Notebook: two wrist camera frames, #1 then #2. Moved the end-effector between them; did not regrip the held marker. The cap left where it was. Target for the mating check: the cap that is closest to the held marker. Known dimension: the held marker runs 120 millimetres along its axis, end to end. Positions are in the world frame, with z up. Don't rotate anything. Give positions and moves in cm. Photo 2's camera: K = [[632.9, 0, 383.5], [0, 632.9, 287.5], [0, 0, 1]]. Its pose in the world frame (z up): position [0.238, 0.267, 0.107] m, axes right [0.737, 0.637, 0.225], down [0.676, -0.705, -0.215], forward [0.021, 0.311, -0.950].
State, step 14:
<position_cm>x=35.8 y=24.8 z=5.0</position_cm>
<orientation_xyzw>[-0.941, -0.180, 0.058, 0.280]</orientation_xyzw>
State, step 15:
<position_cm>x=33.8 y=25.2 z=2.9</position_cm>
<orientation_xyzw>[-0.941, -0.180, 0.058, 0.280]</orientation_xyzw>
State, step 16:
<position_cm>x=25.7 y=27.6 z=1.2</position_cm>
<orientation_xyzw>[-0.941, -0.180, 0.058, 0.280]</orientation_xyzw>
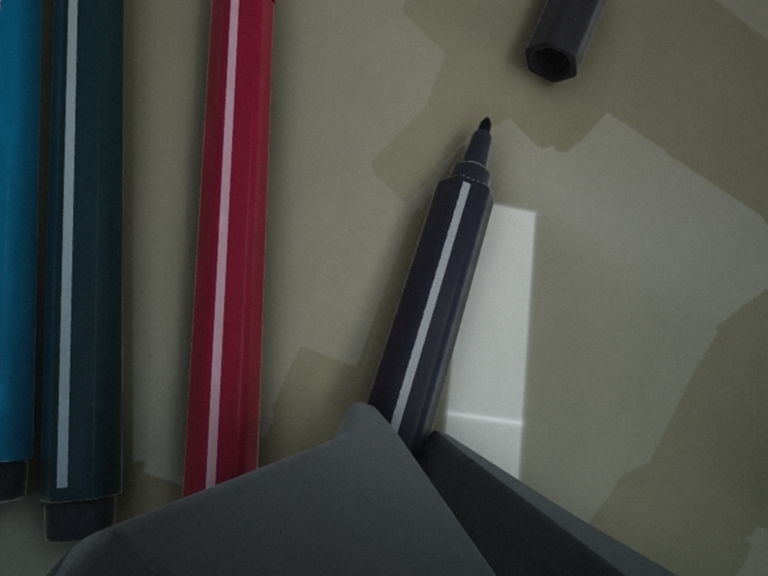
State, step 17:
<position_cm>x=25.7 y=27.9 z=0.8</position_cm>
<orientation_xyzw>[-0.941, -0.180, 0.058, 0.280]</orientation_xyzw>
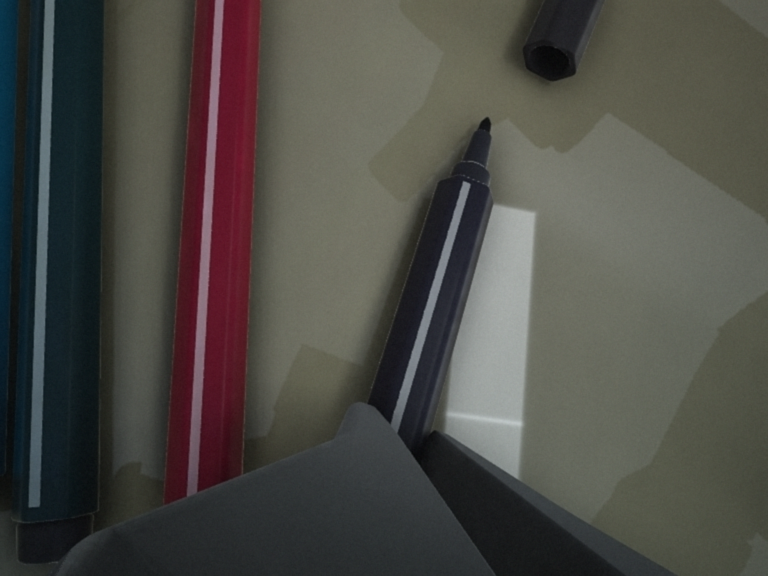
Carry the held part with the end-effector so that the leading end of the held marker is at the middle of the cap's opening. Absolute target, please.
x=25.8 y=29.6 z=1.1
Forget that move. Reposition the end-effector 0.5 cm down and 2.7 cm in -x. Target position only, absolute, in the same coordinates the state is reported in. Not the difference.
x=23.0 y=27.9 z=0.3
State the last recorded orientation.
[-0.941, -0.180, 0.058, 0.280]
